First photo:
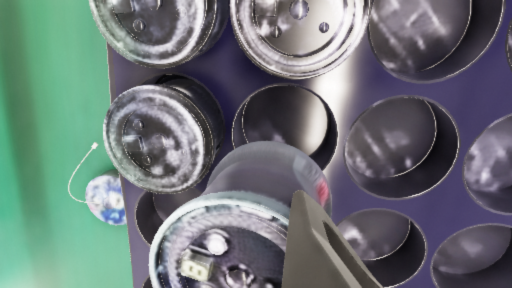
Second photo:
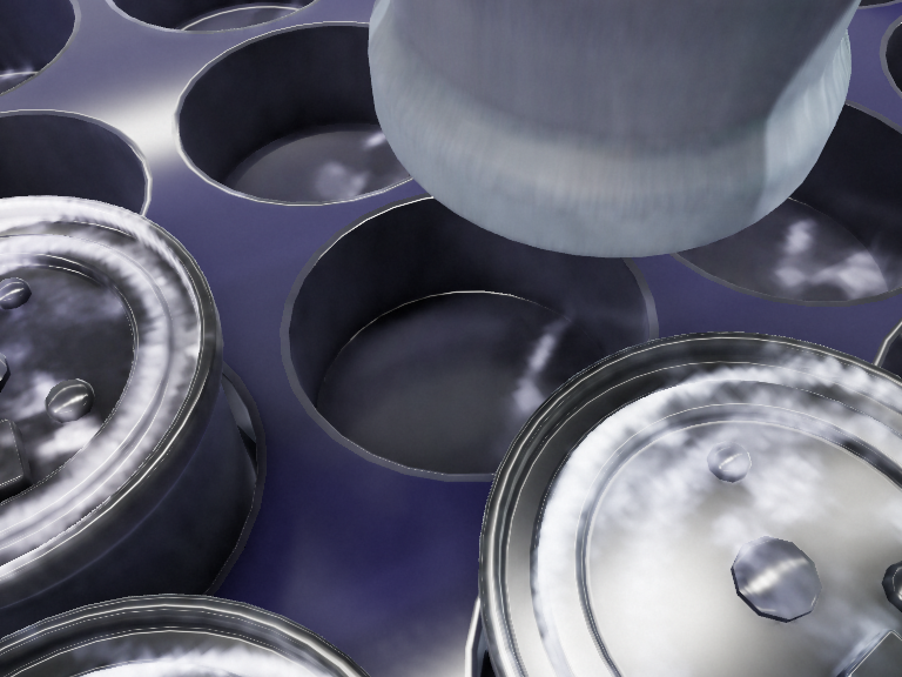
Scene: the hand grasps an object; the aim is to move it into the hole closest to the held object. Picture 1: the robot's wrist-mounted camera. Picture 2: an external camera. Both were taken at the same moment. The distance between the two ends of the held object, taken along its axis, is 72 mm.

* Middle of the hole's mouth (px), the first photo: [283, 137]
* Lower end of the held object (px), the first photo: [269, 198]
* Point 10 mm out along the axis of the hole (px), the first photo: [283, 142]
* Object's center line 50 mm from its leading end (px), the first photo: [249, 250]
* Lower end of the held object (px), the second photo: [595, 86]
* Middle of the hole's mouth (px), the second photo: [468, 315]
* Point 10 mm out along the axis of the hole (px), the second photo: [468, 282]
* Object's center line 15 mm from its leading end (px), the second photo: [609, 3]
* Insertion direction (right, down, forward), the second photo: [0.02, 0.61, 0.79]
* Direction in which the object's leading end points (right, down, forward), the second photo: [0.01, 0.53, 0.85]
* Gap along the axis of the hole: 50.0 mm
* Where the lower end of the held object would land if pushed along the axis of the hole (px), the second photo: [566, 291]
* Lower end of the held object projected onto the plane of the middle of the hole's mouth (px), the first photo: [275, 163]
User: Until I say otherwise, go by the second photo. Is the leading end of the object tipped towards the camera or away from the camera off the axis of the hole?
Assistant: Away
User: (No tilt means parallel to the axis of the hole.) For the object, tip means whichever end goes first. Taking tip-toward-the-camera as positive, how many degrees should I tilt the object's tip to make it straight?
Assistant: 5.4 degrees
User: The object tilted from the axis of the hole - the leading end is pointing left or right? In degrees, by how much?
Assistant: Left, 1.2°
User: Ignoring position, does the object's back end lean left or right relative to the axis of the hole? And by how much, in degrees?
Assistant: Right, 1.2°
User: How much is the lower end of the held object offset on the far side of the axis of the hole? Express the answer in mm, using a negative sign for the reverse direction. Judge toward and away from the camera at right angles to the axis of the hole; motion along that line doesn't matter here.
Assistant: +7.9
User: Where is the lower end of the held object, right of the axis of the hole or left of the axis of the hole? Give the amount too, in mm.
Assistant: Right, 19.6 mm
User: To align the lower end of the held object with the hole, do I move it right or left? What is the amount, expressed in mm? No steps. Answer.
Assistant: Left, 19.6 mm
